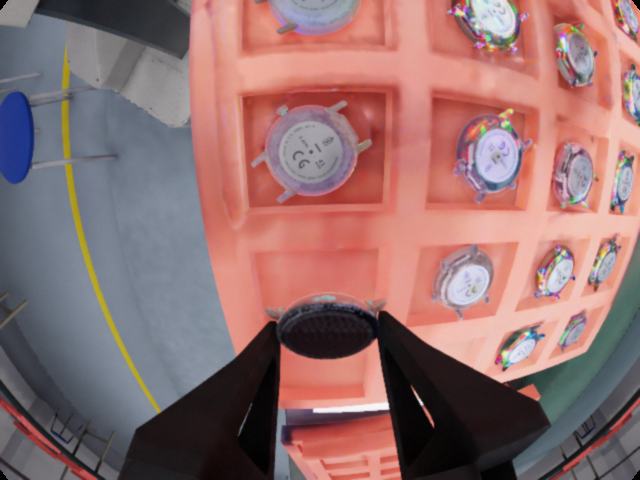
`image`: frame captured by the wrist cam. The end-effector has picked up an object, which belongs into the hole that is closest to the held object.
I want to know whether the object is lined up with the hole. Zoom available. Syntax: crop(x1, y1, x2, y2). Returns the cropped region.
crop(160, 70, 480, 390)
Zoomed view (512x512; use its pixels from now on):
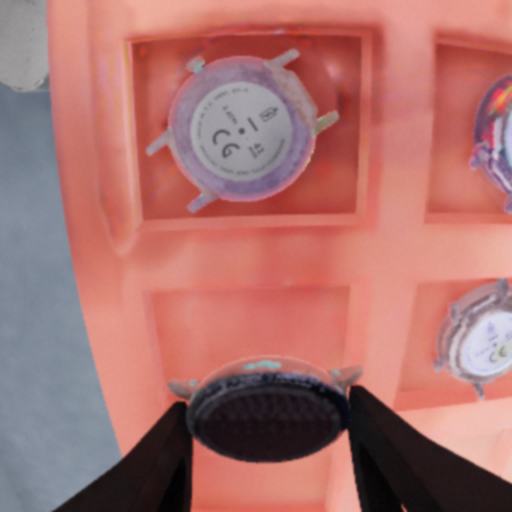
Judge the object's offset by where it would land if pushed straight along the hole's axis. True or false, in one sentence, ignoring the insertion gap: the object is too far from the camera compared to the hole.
False, it is not too far from the camera.
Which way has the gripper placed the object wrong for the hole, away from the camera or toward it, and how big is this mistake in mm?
Toward the camera, 7 mm.
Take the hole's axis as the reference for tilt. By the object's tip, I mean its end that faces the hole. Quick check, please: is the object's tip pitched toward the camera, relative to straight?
Yes
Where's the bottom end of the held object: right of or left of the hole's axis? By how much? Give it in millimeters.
Right, 4 mm
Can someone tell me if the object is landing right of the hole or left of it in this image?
It's landing right of it.
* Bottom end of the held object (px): [267, 395]
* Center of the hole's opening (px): [252, 360]
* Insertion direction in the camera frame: [-0.01, -0.40, 0.92]
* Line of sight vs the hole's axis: 35°
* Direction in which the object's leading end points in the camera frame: [-0.01, -0.60, 0.80]
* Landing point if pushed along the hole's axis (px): [265, 343]
